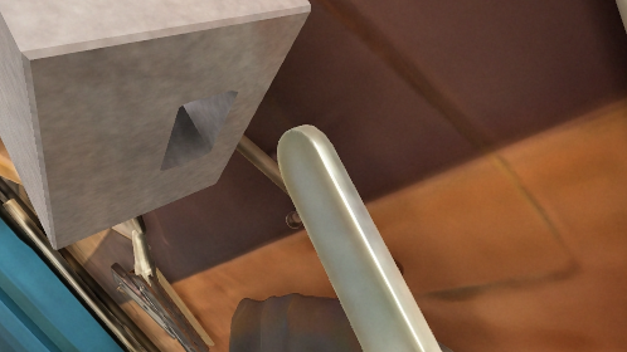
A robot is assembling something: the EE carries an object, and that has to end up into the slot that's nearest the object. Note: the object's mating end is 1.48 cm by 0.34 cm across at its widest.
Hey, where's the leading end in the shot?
(290, 131)
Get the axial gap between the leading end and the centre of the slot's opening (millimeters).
7 mm
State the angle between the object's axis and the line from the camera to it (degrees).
75.3°
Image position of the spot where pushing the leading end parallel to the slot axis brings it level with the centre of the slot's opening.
(269, 98)
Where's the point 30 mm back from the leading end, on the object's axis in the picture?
(376, 303)
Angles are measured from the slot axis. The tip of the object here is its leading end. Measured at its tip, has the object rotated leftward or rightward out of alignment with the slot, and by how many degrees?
Rightward, 5.5°
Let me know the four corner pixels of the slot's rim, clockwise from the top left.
(179, 104), (240, 88), (209, 154), (159, 172)
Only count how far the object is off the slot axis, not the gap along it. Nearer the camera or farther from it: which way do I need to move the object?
Nearer the camera.
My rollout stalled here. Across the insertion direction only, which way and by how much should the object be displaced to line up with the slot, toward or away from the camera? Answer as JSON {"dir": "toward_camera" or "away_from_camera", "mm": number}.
{"dir": "toward_camera", "mm": 2}
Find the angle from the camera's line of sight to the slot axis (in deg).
67.6°
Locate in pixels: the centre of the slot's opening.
(196, 133)
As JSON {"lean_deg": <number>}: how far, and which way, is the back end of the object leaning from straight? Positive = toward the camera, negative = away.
{"lean_deg": -2.5}
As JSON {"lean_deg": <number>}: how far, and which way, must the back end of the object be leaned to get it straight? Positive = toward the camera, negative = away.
{"lean_deg": 2.5}
